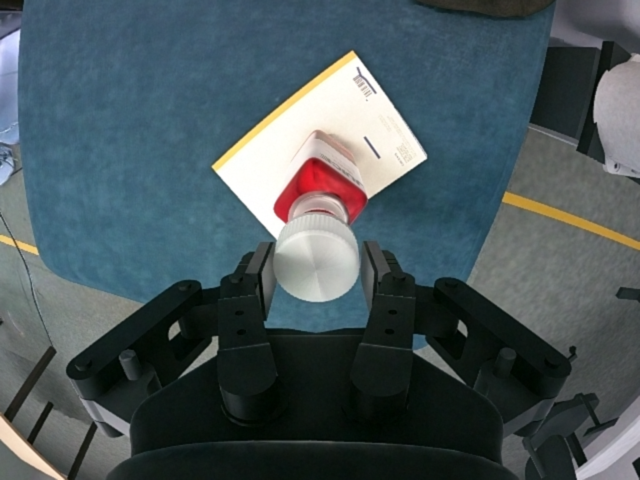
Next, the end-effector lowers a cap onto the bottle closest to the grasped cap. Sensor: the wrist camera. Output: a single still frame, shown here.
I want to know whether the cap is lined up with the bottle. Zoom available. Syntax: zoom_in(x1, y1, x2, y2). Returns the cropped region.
zoom_in(200, 130, 390, 320)
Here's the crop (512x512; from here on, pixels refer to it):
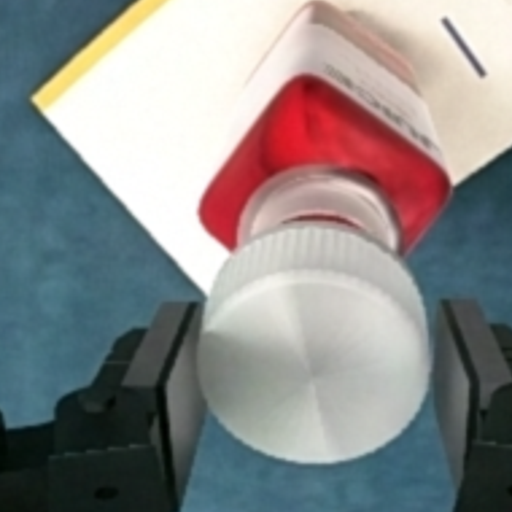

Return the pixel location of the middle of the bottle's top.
[318, 280]

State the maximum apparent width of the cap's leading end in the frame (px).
216 px

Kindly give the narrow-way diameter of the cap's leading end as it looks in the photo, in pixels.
186 px

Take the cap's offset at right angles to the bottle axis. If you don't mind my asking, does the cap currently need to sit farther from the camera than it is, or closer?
farther

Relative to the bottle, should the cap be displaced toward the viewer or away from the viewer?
Away from the viewer

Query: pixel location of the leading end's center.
[315, 318]

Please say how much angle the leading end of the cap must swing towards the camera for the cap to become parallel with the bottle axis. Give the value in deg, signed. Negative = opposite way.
-2

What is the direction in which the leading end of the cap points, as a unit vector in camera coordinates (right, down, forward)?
[0.01, -0.50, 0.87]

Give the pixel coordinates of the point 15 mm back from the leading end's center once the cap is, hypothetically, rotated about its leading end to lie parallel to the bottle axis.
[314, 362]
